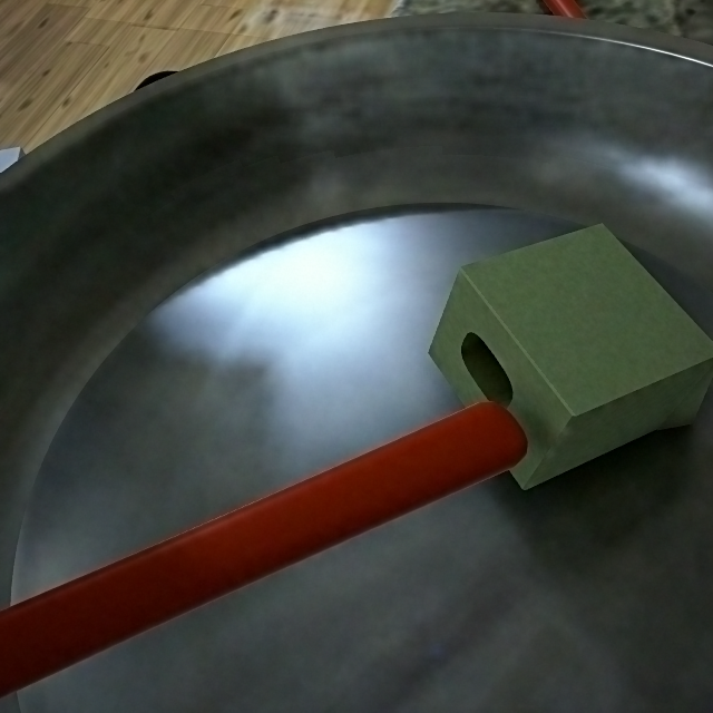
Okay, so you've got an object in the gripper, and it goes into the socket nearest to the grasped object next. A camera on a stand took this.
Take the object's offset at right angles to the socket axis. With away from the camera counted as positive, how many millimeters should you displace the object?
10.9 mm

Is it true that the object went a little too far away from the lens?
No

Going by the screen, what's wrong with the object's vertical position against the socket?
It's low

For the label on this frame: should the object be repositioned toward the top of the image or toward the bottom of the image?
Top
